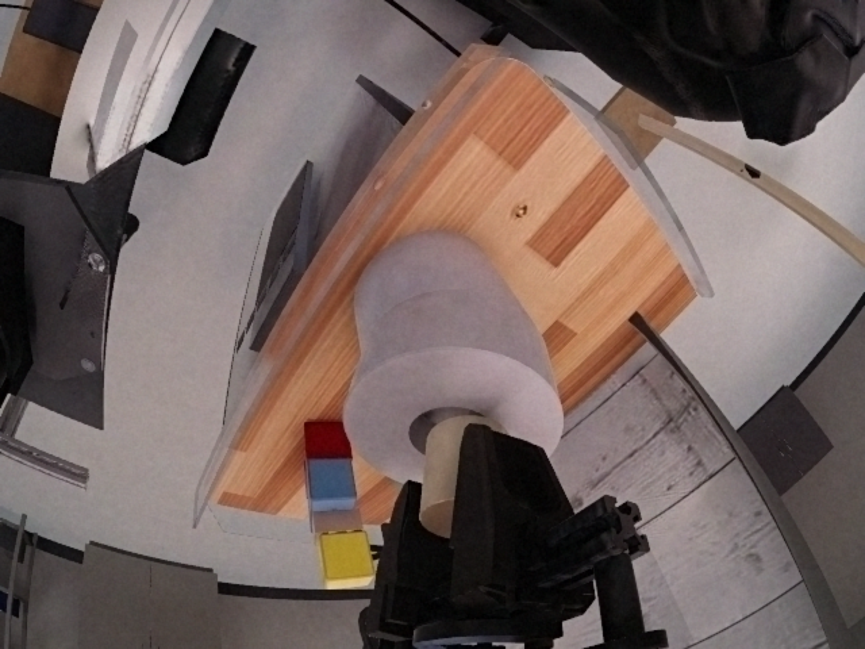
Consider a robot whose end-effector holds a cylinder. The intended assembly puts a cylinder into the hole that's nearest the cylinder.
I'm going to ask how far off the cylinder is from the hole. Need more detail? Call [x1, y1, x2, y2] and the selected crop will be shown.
[350, 300, 580, 530]
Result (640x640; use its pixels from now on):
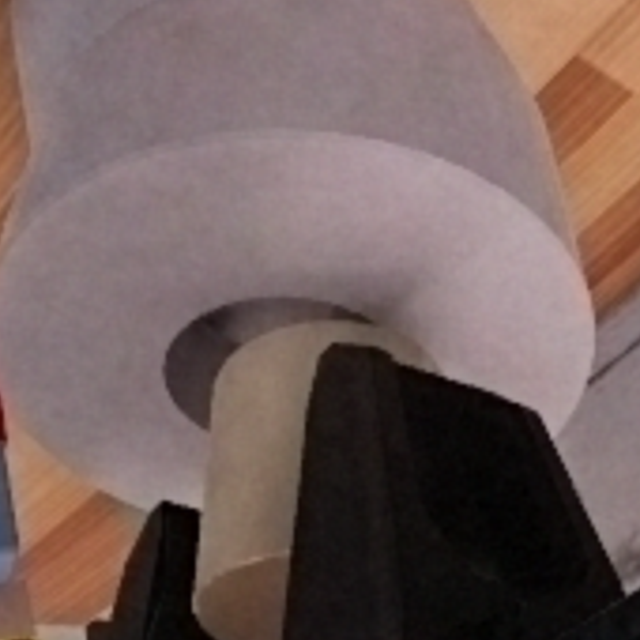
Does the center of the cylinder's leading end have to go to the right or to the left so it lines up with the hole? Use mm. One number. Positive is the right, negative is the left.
-5.5
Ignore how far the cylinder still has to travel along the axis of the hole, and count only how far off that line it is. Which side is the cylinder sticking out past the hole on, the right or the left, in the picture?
right
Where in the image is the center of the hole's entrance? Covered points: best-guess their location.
(284, 380)
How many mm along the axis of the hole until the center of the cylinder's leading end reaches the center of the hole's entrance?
4.2 mm
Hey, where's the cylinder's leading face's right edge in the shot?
(445, 395)
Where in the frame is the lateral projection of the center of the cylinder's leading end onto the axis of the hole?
(283, 407)
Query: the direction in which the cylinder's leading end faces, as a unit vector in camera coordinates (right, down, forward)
[0.06, -0.55, 0.83]
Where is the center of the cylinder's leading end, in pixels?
(330, 396)
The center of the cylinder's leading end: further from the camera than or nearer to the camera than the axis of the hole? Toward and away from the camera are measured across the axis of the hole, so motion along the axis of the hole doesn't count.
Nearer
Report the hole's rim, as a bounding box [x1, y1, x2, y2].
[163, 296, 407, 451]
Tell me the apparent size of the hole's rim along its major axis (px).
244 px
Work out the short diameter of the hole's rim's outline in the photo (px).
154 px
